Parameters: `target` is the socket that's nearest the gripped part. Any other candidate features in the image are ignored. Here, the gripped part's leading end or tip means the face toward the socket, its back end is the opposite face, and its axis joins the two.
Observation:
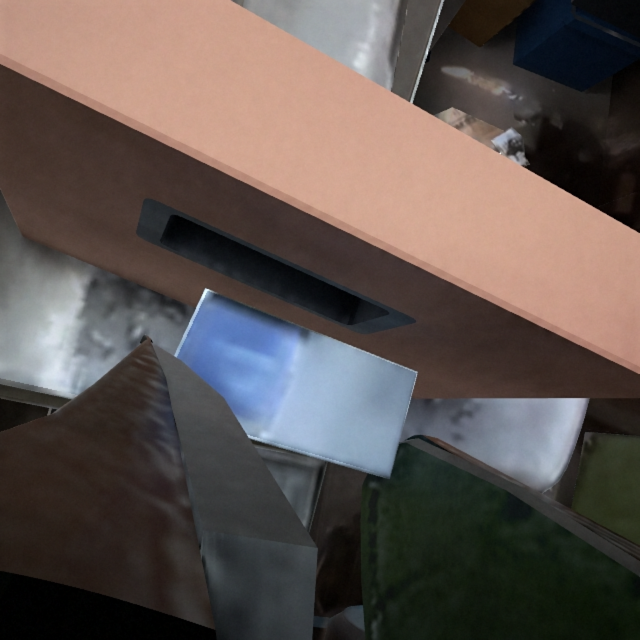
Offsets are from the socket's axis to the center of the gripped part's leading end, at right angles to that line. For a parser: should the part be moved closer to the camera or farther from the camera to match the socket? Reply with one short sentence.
It should be moved farther from the camera.
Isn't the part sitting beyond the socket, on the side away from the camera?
No
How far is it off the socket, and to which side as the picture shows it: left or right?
6.9 mm to the right
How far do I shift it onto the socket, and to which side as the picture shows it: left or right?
6.9 mm to the left
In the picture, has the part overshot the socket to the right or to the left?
It has overshot to the right.
